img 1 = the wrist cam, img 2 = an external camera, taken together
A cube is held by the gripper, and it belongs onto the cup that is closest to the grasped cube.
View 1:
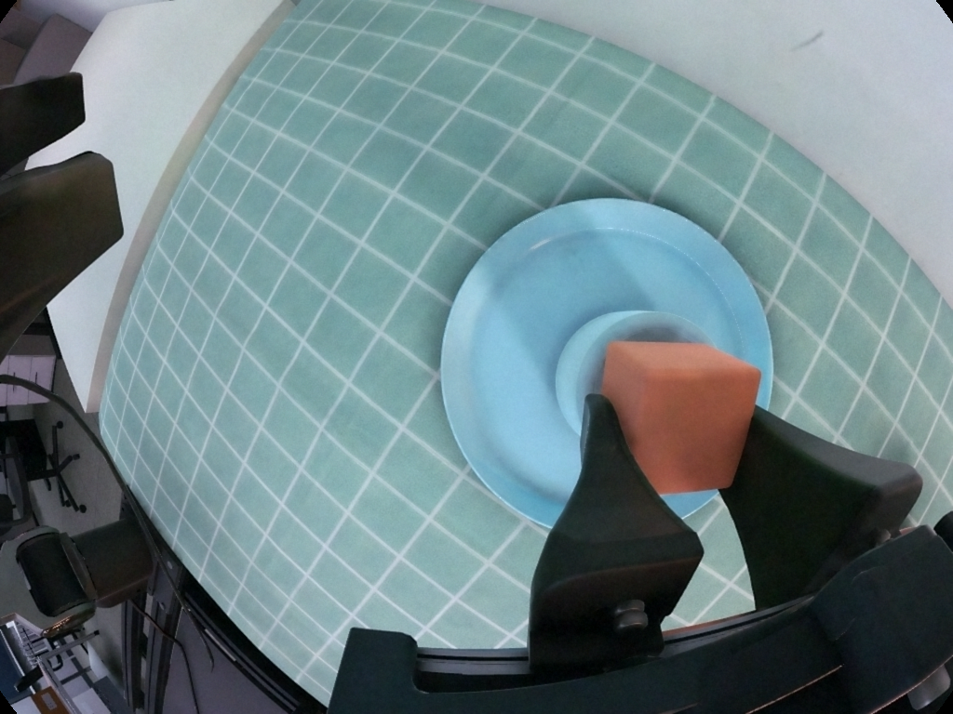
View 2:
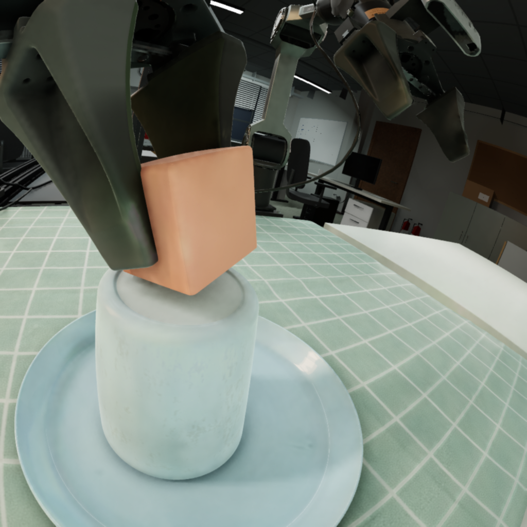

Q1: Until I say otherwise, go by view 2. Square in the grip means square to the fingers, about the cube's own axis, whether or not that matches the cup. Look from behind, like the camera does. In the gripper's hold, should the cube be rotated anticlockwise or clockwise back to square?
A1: It should be rotated anticlockwise by 5.0 degrees.

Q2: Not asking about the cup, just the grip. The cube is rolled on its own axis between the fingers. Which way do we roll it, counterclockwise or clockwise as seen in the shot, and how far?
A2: Counterclockwise, 5.0°

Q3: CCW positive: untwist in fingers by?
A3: +5.0°

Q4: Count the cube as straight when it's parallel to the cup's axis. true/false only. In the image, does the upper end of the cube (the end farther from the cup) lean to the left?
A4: true

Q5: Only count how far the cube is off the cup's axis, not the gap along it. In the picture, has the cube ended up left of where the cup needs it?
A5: No

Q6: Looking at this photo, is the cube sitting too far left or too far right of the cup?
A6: It's sitting too far right.

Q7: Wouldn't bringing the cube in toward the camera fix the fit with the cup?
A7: Yes

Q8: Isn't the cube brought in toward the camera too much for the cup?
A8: No
